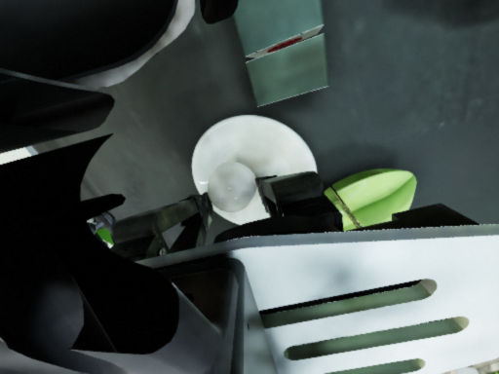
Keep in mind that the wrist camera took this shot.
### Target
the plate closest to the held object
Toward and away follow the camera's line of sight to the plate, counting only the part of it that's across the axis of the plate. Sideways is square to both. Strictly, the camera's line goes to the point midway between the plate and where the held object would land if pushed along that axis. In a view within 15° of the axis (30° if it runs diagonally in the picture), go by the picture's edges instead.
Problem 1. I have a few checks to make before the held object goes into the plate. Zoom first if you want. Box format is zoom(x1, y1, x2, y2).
zoom(140, 40, 370, 270)
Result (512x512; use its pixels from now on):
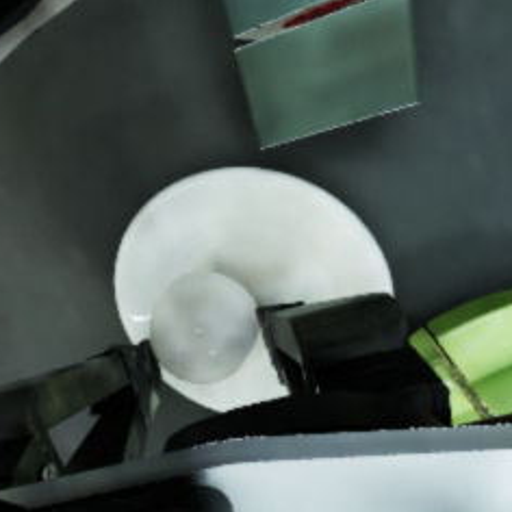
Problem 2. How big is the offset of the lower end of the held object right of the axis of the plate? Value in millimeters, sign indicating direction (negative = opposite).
-11.1
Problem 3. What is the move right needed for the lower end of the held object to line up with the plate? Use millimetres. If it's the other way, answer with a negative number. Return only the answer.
+11.1
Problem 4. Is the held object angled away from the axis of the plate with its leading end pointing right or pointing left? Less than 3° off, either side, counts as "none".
none
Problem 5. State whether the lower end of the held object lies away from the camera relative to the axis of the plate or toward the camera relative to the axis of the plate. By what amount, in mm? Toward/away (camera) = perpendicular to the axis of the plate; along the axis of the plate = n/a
away, 7.5 mm
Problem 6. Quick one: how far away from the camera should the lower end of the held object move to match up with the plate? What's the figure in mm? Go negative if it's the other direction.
-7.5
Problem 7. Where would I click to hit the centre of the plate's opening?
(244, 313)
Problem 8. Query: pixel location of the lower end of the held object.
(208, 318)
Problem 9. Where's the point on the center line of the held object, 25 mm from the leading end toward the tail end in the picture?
(190, 357)
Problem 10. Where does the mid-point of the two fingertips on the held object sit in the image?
(208, 333)
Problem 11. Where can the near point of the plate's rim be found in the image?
(300, 199)
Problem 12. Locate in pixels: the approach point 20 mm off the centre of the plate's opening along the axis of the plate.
(232, 343)
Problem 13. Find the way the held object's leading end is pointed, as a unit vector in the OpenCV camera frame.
[0.16, -0.51, 0.84]
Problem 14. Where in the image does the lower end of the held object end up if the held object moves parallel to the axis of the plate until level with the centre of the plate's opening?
(209, 316)
